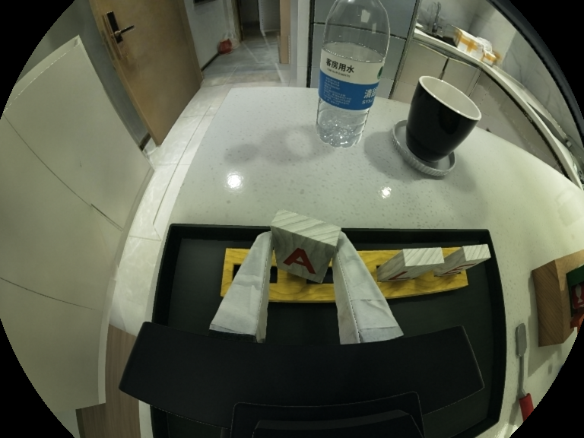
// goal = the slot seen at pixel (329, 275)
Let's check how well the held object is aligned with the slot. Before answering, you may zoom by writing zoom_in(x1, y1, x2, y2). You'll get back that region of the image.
zoom_in(230, 170, 390, 330)
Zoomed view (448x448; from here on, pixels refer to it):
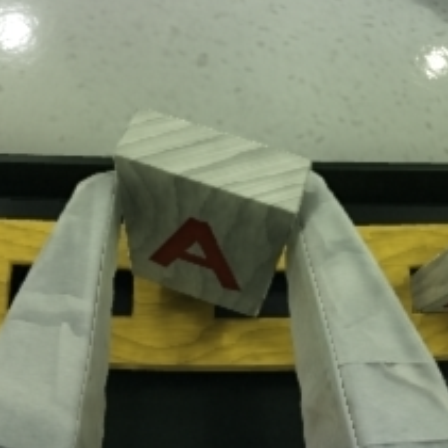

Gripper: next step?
Swing the held object's top 8° toward the bottom of the picture, pivoting on its lower end. Roll it 20° anticlockwise, as seen from its top. Move the held object 22 mm to the right and 2 mm toward the bottom of the picture. Then guide it straight in.

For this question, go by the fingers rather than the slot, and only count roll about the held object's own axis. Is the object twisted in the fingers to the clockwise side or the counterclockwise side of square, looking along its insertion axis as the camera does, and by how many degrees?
the clockwise side, 19 degrees

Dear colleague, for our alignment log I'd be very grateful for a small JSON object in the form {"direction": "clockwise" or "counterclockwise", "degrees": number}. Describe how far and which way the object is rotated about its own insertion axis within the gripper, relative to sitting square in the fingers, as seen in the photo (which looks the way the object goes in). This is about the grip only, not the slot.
{"direction": "clockwise", "degrees": 19}

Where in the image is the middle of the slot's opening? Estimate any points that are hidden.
(278, 293)

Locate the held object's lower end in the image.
(200, 276)

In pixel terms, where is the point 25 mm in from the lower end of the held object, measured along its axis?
(205, 234)

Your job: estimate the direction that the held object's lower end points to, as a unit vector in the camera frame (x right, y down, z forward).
[0.00, 0.58, 0.81]

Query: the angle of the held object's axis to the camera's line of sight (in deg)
22°

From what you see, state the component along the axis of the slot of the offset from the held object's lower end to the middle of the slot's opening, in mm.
12 mm

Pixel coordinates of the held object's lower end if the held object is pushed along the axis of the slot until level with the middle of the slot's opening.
(198, 287)
